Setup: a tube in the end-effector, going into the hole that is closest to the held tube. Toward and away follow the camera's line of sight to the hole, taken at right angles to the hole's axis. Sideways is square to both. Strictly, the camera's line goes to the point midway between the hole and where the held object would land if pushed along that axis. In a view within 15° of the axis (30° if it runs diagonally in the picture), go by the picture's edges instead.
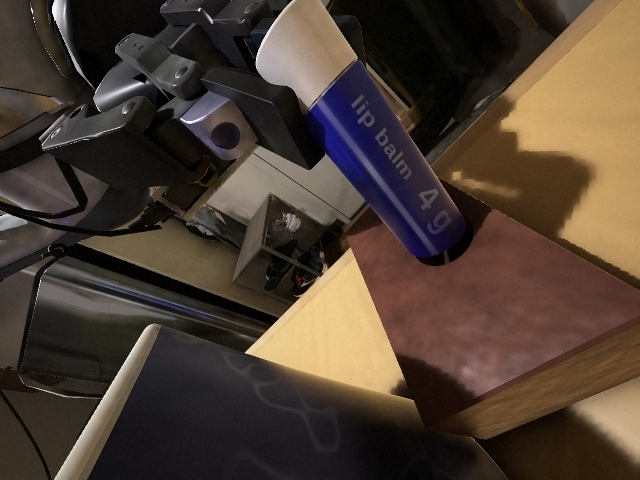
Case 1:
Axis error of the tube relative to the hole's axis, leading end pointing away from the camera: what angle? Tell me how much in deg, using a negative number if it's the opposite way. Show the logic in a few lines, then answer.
If it were straight, the tube would be seen about 44° from end-on
It's seen about 53° from end-on
Its tail end leans 53 - 44 = 9° away from the camera, so its leading end points toward the camera
So: -9
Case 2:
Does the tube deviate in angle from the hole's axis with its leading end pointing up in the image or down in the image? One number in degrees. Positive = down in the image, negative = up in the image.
+10
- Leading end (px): (434, 235)
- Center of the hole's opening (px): (440, 237)
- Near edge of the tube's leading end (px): (451, 248)
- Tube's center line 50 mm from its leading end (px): (333, 100)
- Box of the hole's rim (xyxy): [412, 211, 474, 265]
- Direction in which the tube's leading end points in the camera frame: [0.67, 0.66, 0.34]
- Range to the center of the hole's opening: 8.4 cm
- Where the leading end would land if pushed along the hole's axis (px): (439, 239)
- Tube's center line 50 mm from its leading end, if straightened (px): (311, 132)
